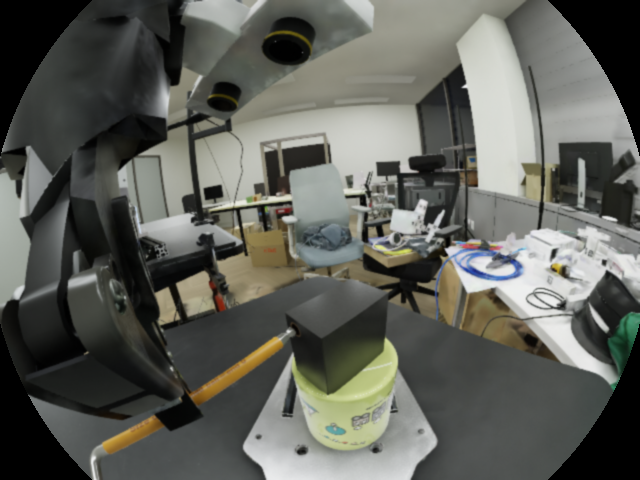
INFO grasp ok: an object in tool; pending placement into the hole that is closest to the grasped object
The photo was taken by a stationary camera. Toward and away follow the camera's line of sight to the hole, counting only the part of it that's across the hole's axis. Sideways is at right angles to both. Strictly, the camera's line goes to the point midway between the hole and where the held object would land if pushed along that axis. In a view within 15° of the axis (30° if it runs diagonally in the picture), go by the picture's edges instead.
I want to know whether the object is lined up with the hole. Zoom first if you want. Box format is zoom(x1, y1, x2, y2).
zoom(210, 280, 310, 380)
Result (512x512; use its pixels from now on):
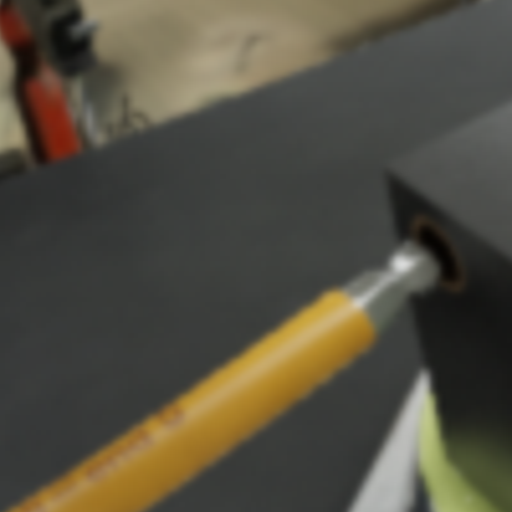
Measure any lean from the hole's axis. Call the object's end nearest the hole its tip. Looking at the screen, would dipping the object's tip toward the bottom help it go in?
Yes
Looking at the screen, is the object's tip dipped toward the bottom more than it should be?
No
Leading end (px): (428, 259)
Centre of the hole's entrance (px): (437, 254)
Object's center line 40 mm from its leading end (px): (156, 459)
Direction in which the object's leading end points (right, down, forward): [0.68, -0.39, 0.62]
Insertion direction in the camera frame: [0.75, -0.25, 0.61]
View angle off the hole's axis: 67 degrees
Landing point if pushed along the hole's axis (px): (442, 252)
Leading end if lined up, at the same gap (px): (423, 261)
